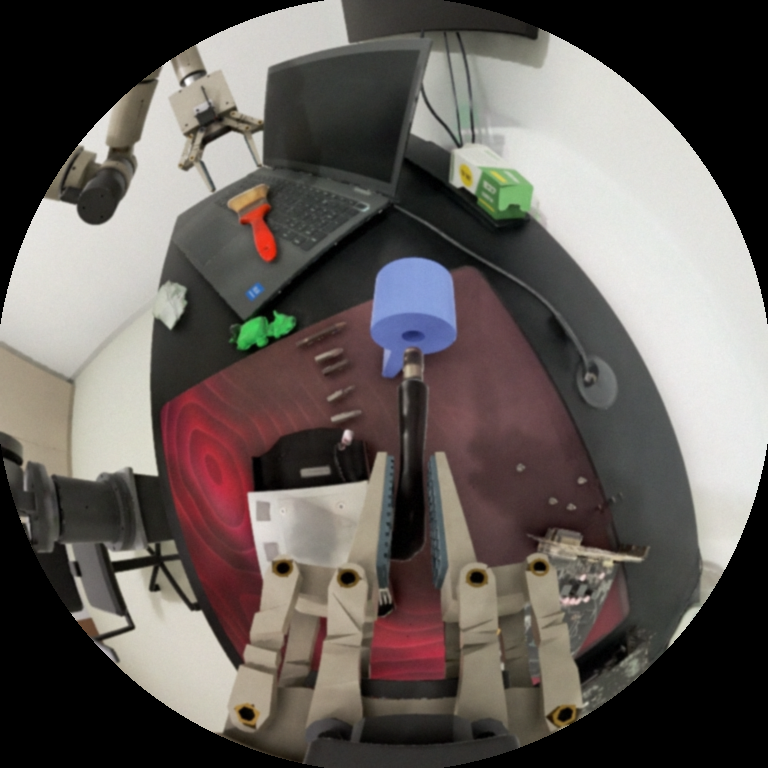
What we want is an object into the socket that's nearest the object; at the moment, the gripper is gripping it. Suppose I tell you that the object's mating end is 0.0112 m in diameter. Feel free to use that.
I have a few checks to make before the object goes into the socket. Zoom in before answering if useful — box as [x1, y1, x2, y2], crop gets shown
[340, 280, 490, 430]
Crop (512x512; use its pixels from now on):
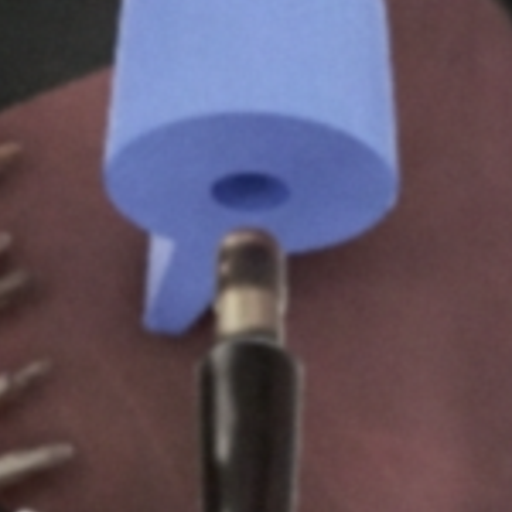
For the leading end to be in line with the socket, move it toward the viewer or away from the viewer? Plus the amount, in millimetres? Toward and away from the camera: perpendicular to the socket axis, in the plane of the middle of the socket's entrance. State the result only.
away, 3.9 mm
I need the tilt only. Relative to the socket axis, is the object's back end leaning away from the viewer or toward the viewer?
toward
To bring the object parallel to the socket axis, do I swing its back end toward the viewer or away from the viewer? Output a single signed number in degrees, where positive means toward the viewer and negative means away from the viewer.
-10
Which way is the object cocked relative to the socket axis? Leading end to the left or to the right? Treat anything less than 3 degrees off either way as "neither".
neither
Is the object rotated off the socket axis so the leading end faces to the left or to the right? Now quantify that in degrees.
left, 1 degree
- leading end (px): [249, 243]
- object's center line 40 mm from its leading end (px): [245, 470]
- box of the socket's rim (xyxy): [210, 172, 291, 211]
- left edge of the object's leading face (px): [218, 242]
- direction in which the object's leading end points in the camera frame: [0.07, -0.88, 0.47]
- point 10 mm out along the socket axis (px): [249, 244]
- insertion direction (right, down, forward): [0.07, -0.95, 0.32]
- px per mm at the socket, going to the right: 5.7
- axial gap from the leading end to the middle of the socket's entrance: 11.7 mm
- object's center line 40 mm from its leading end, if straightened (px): [240, 483]
